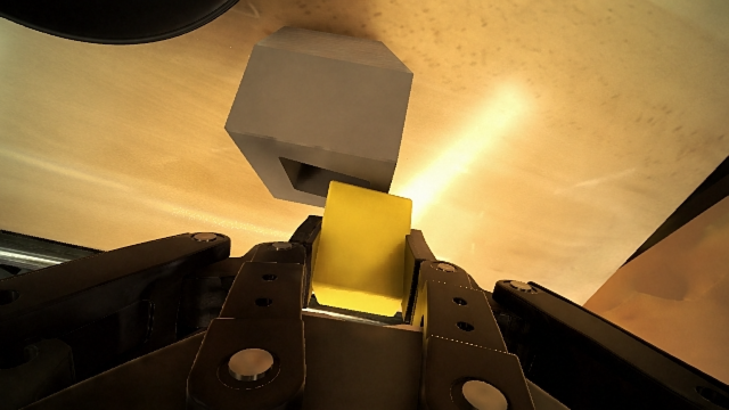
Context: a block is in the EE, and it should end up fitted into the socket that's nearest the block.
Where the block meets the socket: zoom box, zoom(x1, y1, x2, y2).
zoom(220, 60, 510, 350)
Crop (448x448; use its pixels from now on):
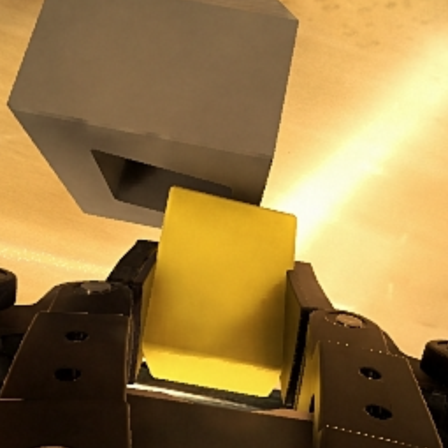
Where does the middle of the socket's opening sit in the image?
(167, 194)
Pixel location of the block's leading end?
(231, 228)
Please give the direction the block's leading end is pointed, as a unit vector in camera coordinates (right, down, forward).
[0.13, -0.88, 0.45]
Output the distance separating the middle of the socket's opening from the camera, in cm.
14.3 cm
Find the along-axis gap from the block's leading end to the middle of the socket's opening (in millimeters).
5
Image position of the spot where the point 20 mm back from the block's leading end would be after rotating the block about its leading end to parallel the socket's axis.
(217, 300)
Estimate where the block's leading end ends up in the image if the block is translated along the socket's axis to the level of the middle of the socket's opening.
(234, 212)
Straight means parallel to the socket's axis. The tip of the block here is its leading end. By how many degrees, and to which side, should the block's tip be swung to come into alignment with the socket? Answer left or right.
3 degrees, right
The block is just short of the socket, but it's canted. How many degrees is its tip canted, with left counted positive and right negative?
+3°
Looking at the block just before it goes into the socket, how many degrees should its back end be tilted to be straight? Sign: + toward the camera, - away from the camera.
-10°
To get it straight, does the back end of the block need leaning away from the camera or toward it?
Away from the camera
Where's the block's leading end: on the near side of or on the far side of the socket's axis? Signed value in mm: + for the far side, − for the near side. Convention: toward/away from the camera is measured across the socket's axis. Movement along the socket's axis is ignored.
+3
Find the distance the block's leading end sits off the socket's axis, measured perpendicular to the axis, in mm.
19
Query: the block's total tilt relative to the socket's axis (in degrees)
10
